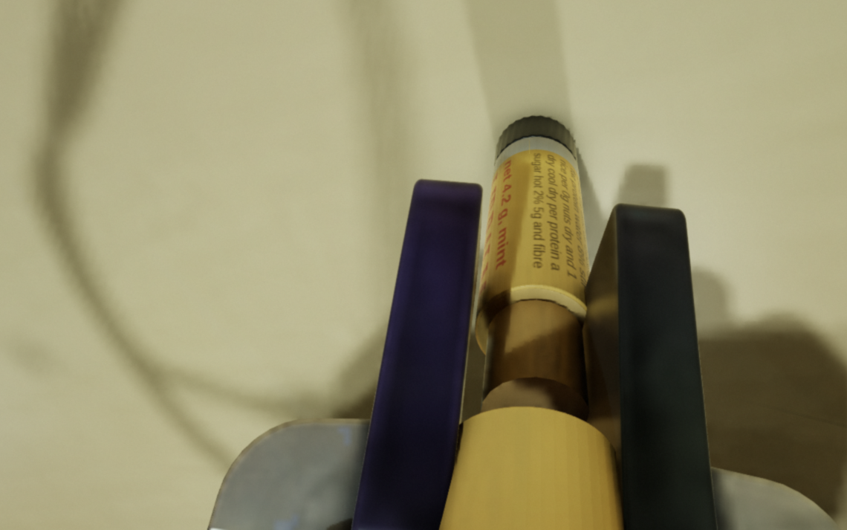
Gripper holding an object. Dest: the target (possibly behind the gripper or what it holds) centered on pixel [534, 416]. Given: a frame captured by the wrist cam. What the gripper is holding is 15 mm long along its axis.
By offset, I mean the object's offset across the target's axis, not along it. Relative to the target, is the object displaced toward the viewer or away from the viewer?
Toward the viewer

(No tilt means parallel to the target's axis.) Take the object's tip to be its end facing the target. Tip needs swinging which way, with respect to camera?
Away from the camera.

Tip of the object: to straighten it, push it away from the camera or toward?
Away

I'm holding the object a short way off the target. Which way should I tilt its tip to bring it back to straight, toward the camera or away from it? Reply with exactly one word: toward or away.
away
